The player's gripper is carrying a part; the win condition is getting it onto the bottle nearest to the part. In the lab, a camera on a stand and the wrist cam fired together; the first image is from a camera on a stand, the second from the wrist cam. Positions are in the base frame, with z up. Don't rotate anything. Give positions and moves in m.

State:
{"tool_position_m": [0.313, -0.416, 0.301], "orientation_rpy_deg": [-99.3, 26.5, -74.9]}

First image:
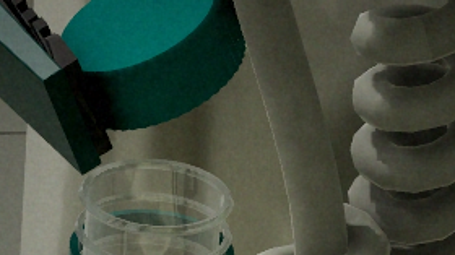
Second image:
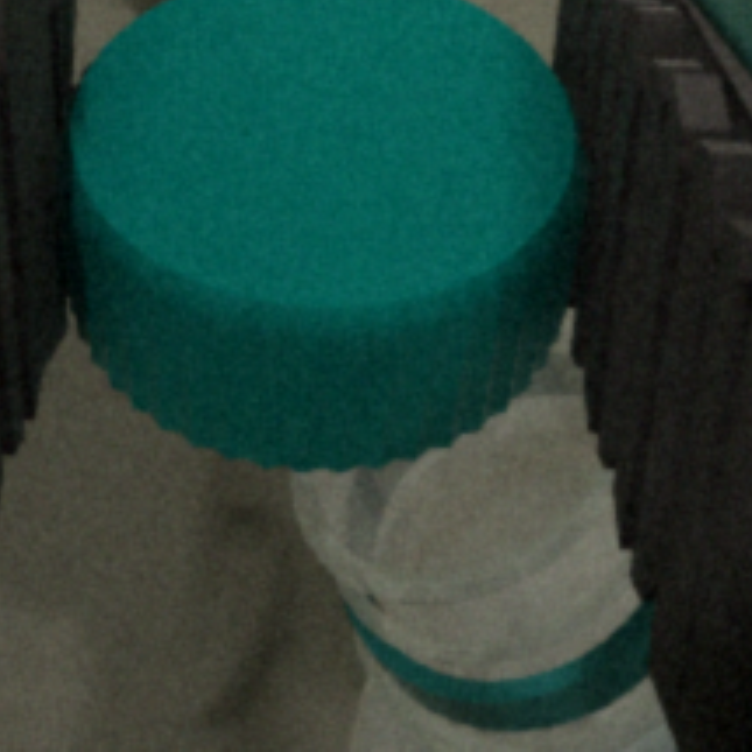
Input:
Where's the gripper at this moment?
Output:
[0.313, -0.416, 0.301]
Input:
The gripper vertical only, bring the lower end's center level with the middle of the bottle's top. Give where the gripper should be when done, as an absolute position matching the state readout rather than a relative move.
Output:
[0.313, -0.416, 0.279]
